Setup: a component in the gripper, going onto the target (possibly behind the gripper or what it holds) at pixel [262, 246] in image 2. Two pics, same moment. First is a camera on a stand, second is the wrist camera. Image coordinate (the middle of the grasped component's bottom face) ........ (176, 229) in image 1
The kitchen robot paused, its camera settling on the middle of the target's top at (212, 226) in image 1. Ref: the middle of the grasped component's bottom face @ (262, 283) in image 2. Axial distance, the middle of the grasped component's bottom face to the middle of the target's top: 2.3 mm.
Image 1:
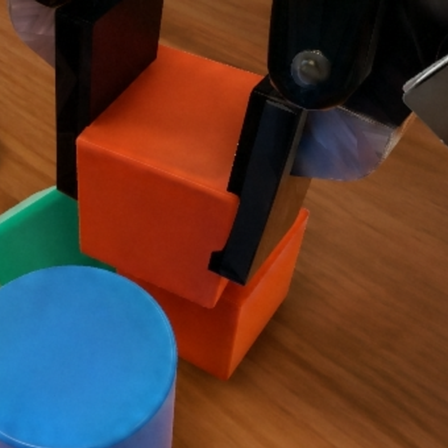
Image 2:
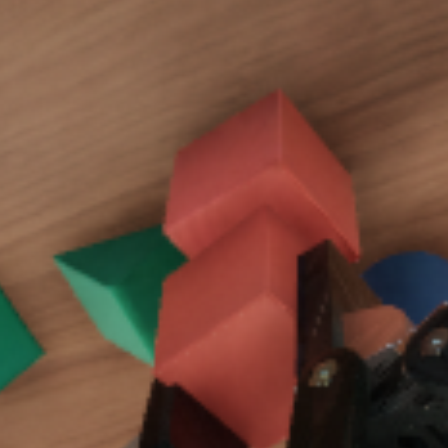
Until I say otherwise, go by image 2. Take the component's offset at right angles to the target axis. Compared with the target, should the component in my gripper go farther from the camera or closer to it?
It should go closer to the camera.
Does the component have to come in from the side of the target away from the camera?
Yes
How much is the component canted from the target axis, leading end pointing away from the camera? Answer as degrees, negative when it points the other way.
+3
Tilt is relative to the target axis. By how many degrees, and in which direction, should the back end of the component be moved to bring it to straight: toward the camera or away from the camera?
3°, away from the camera
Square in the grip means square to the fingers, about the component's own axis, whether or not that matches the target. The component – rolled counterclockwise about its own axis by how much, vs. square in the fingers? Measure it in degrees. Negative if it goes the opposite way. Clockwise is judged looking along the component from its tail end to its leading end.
+5
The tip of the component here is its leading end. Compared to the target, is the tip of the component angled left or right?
Left.
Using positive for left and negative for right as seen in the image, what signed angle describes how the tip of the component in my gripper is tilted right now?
2°
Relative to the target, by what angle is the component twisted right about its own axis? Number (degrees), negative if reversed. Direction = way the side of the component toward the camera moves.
-6
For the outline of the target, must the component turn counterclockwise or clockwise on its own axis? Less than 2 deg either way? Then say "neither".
Clockwise
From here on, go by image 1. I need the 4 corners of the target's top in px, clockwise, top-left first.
(188, 157), (312, 209), (240, 308), (112, 244)
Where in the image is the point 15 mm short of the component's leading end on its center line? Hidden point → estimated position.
(184, 176)
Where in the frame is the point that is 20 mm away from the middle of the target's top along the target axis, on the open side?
(220, 153)
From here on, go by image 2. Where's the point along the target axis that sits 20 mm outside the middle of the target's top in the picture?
(262, 312)
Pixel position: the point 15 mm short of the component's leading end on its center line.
(264, 330)
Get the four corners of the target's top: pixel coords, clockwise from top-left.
(160, 231), (280, 161), (363, 259), (248, 321)
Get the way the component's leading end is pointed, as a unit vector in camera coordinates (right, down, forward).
[-0.05, -0.42, 0.91]
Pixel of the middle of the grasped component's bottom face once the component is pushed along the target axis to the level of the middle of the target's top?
(262, 276)
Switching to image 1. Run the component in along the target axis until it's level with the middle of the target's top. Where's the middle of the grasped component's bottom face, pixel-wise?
(176, 237)
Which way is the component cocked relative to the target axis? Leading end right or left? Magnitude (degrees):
Left, 4 deg
